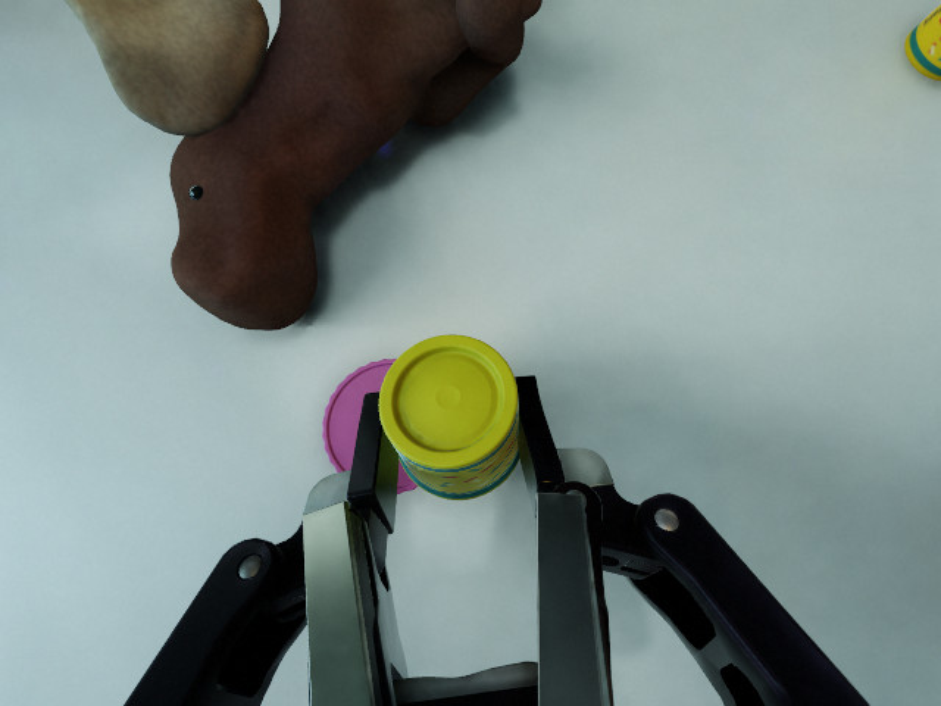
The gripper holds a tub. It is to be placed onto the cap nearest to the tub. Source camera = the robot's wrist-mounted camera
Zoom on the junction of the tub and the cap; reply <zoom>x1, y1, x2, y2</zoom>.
<zoom>260, 200, 720, 660</zoom>
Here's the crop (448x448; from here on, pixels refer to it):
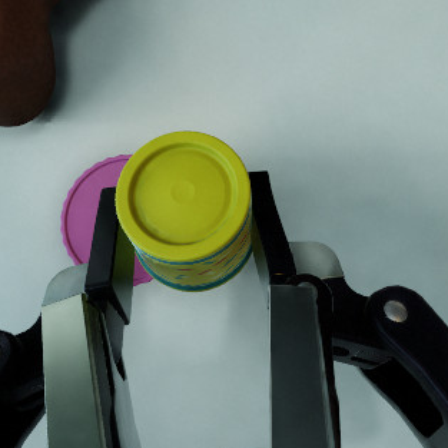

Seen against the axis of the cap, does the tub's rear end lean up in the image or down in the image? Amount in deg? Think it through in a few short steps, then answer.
Leading end at (195, 227)
30 mm back along its center line: (188, 206)
If it were straight, that would be at (199, 230)
The difference has a component of 23.5 px up in the image
At about 3.28 px/mm, that's 23.5 / 3.28 = 7.2 mm
Its rear end leans asin(7.2 / 30) = 14° that way, so its leading end points down in the image
Answer: up, 14°

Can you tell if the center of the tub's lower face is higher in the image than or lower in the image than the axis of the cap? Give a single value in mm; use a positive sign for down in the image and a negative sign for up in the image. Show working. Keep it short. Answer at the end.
Leading end at (195, 227), cap at (127, 218)
Gap along the axis ≈ 9.8 mm
Pushed straight on, it lands at (194, 227)
Its miss has a component of 8.5 px down in the image
Scale that way ≈ 2.51 px/mm
Offset = 8.5 / 2.51 = 3.4 mm
Answer: 3.4

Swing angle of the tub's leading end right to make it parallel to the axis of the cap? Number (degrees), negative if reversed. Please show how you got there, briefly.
Leading end at (195, 227)
30 mm back along its center line: (188, 206)
If it were straight, that would be at (199, 230)
The difference has a component of 11.5 px left
At about 3.23 px/mm, that's 11.5 / 3.23 = 3.6 mm
Its rear end leans asin(3.6 / 30) = 7° that way, so its leading end points right
Answer: -7

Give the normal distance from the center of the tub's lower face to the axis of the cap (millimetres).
27.1 mm

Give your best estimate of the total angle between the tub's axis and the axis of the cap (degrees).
15°
